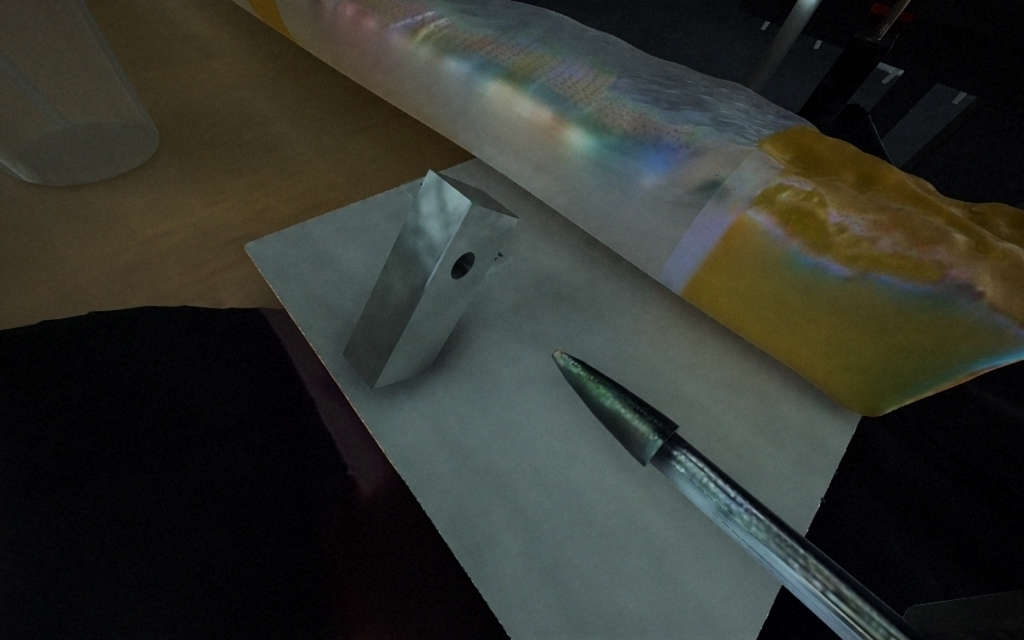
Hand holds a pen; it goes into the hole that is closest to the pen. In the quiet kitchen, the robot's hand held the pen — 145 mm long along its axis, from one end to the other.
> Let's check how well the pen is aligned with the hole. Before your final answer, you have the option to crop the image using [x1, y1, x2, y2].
[400, 190, 670, 460]
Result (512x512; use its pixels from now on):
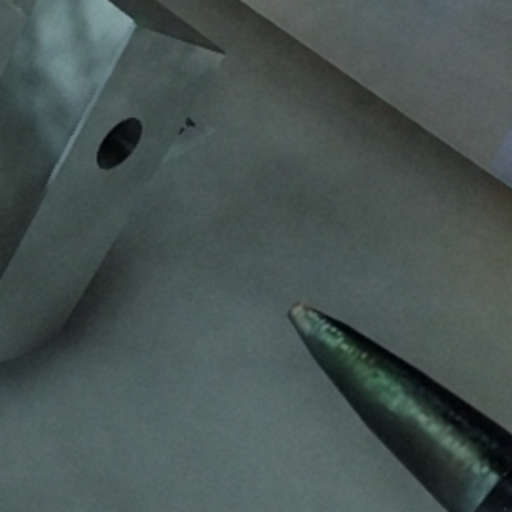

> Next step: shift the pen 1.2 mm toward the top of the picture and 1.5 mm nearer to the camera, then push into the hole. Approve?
Not yet. Tilt the pen's rear end 13° further from the camera, pivoting on its leading end. Then make that move, and guide it straight in.
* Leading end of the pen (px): (293, 309)
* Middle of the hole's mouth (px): (119, 144)
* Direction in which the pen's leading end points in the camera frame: [-0.64, -0.55, 0.54]
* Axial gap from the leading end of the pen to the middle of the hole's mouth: 32.5 mm
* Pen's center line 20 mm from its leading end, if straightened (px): (425, 426)
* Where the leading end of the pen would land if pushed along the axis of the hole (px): (118, 154)
